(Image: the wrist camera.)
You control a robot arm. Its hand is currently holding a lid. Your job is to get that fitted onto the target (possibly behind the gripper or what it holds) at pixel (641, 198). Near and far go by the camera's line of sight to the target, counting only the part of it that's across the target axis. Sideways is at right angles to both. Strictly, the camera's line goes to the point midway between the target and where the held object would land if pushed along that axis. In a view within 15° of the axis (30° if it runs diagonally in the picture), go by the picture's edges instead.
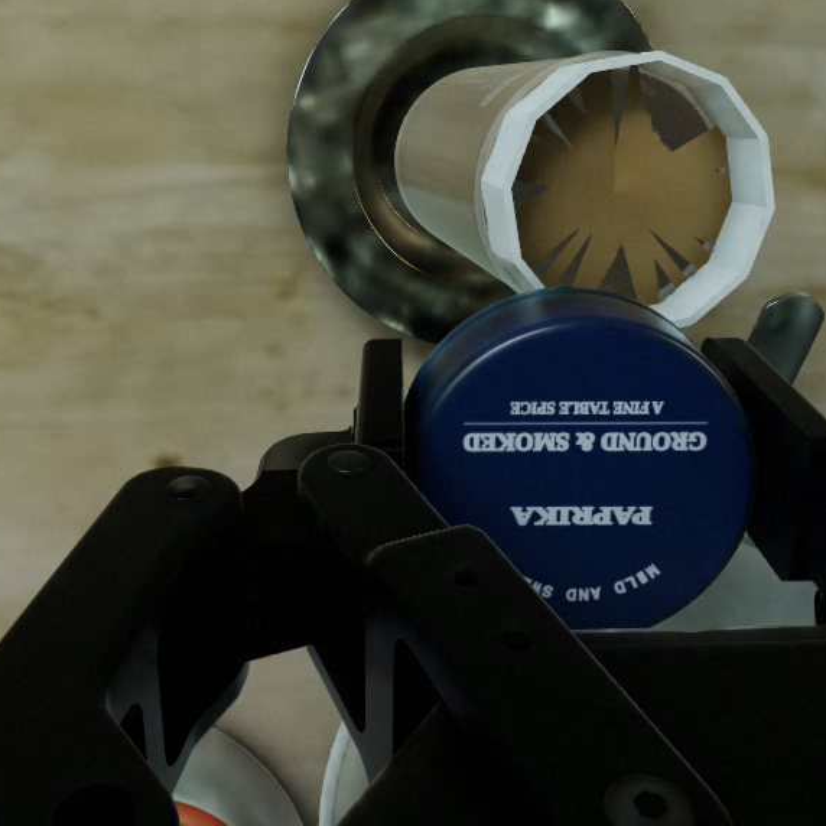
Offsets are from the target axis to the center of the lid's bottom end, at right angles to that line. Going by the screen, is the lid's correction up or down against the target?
The correction is up on the screen.

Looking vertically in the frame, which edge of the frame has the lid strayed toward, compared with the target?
The bottom edge

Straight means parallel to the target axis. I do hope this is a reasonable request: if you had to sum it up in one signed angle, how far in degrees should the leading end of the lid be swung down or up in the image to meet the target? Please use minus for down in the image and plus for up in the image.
-7°

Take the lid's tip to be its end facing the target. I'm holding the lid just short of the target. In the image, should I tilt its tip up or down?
Down

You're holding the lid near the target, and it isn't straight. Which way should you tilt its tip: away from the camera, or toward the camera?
toward

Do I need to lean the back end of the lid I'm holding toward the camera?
No.

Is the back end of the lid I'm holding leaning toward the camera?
Yes.
